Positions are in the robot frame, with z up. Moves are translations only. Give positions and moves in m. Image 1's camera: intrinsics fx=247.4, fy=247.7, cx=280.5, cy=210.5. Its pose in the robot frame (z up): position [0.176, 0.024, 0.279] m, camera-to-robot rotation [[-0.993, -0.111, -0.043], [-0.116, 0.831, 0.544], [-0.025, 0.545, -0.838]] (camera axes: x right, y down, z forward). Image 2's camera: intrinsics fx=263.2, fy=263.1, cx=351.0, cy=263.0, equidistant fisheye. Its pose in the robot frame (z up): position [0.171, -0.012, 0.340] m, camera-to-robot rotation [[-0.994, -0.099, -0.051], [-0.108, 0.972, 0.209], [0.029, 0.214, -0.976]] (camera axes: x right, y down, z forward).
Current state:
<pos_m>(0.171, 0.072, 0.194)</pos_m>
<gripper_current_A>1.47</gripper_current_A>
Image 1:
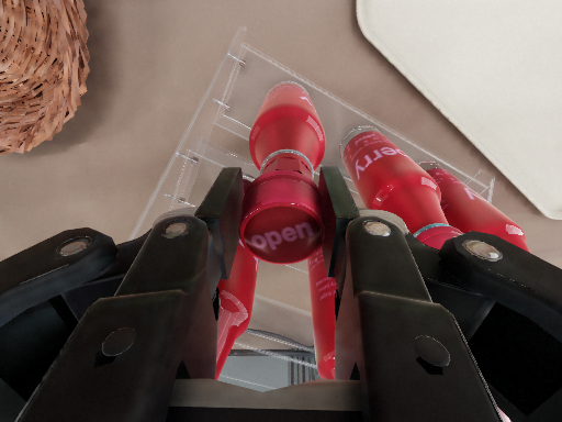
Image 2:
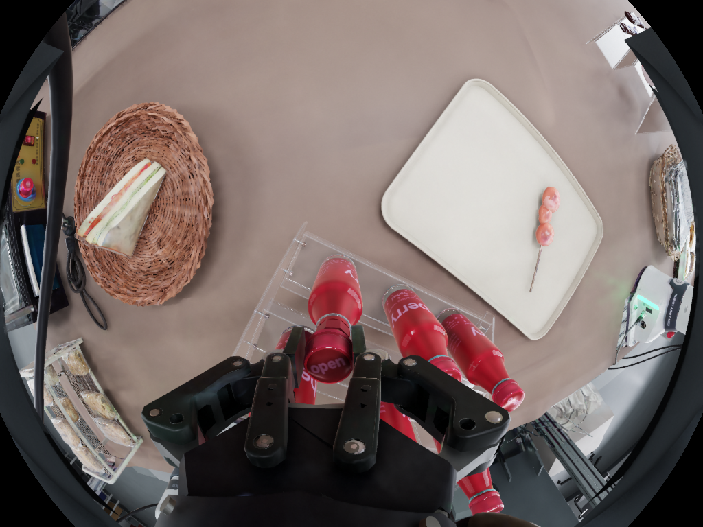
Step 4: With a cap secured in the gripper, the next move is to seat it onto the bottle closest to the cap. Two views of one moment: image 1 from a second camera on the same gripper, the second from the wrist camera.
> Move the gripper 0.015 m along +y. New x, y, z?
(0.171, 0.087, 0.194)
